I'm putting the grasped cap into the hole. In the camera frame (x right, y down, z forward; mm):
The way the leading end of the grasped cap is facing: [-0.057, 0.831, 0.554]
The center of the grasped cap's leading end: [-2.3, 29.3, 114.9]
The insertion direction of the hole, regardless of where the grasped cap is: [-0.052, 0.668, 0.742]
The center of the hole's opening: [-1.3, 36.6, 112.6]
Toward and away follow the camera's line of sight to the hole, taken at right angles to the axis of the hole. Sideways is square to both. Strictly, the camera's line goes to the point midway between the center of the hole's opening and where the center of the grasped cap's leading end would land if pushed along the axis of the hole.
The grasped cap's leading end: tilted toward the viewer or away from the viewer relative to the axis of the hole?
toward

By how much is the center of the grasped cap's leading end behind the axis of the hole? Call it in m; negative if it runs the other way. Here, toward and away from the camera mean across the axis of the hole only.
0.0069

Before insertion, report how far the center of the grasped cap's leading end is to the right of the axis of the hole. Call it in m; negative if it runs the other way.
-0.0017
